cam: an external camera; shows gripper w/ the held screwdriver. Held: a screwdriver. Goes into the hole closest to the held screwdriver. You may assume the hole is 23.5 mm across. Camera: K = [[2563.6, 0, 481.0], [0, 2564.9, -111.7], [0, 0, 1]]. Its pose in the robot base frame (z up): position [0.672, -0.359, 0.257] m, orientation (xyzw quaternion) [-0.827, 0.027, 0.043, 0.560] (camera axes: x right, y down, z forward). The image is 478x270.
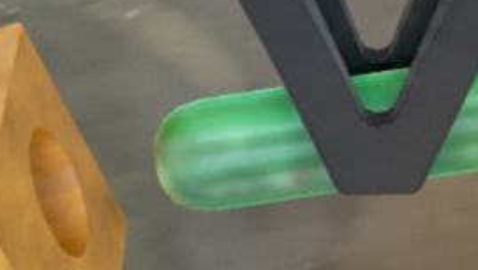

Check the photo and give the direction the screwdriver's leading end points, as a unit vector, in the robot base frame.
[-1.00, -0.07, -0.03]
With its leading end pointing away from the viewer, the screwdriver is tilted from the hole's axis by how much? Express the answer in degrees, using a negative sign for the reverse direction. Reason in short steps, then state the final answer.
If it were straight, the screwdriver would be seen about 74° from end-on
It's seen about 82° from end-on
Its rear end leans 82 - 74 = 8° away from the viewer, so its leading end points toward the viewer
Final answer: -8
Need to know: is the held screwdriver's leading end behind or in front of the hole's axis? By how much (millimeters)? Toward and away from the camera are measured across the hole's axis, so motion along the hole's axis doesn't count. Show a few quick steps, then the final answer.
Leading end at x=156, y=162, hole at x=58, y=192
Gap along the axis ≈ 18.4 mm
Pushed straight in, it lands at x=59, y=194
Its miss has a component of 0.5 px toward the viewer
Scale that way ≈ 1.84 px/mm
Offset = 0.5 / 1.84 = 0.3 mm
Final answer: 0.3 mm in front
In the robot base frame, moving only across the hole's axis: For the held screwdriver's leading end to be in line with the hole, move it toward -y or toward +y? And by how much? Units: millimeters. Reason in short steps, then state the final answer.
Move toward the bottom of the picture ≈ -0.3 mm, along [0.22, -0.41, -0.88]
Move away from the viewer ≈ 0.3 mm, along [0.10, 0.91, -0.40]
y: -0.3 × -0.41 + 0.3 × 0.91 = 0.4 mm
Final answer: 0.4 mm +y
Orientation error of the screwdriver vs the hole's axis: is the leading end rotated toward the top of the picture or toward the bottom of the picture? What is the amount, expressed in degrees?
9° up
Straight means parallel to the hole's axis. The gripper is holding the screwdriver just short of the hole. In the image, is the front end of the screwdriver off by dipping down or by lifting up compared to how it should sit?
up
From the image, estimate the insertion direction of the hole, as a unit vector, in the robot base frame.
[-0.97, 0.00, -0.24]
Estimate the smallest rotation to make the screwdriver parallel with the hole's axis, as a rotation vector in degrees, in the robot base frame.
[1, -12, -4]
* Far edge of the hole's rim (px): x=79, y=185
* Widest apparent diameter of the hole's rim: 136 px
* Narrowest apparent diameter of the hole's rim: 43 px
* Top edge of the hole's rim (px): x=38, y=127
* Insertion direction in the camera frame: [-0.94, 0.31, 0.13]
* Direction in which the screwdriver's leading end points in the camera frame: [-0.99, 0.15, -0.01]
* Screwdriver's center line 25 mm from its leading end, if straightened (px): x=289, y=119
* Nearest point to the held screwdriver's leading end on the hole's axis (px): x=156, y=160
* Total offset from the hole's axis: 0.5 mm
